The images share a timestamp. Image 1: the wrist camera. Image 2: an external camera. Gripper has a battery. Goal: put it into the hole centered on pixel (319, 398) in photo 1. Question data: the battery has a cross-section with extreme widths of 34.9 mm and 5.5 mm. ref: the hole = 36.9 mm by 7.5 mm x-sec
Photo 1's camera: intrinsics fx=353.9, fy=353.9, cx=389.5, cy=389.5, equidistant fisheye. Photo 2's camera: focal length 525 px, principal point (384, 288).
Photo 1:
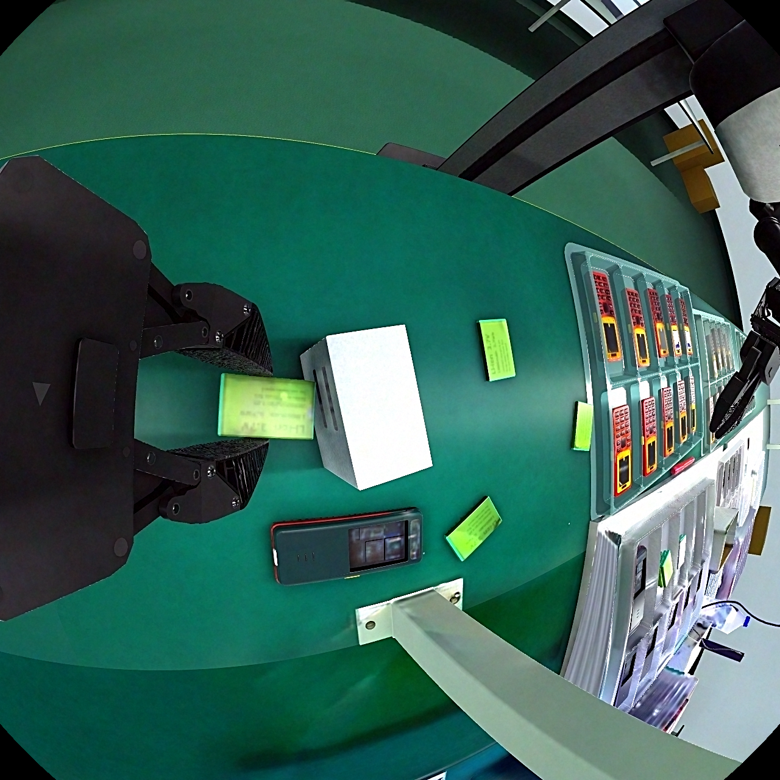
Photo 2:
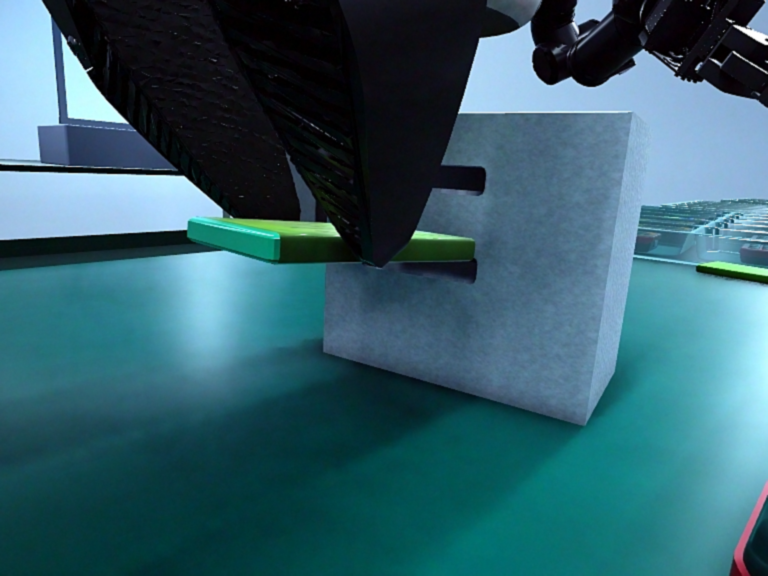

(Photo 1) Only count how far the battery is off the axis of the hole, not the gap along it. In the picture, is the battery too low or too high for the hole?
It's too low in the picture.

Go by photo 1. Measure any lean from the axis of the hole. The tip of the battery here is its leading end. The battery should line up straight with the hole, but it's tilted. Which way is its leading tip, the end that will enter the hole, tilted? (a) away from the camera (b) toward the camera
a

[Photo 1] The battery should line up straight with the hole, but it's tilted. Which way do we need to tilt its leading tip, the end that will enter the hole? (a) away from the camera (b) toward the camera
b

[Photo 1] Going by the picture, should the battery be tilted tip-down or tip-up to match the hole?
tip-up

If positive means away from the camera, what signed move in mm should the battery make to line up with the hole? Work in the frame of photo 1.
+6.7 mm

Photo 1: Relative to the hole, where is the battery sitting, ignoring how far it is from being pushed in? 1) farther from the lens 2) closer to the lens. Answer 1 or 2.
2

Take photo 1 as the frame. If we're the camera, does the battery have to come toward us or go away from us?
away from us
